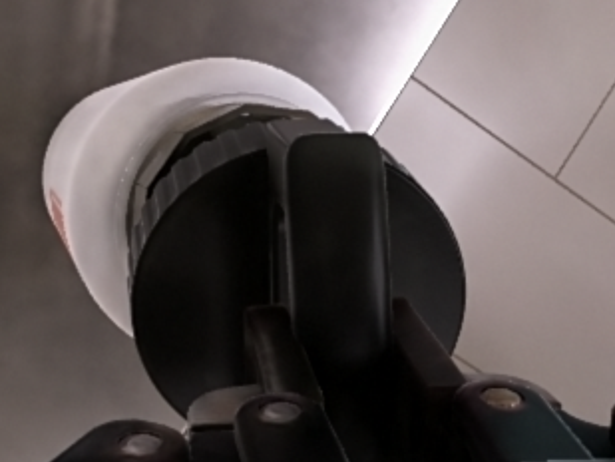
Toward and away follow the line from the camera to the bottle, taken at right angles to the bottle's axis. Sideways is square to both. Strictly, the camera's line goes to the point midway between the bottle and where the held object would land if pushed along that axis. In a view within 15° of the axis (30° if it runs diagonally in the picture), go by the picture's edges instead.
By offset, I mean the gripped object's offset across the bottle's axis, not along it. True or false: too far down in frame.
True
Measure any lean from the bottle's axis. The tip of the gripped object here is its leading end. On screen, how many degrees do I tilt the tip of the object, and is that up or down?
13.4°, down
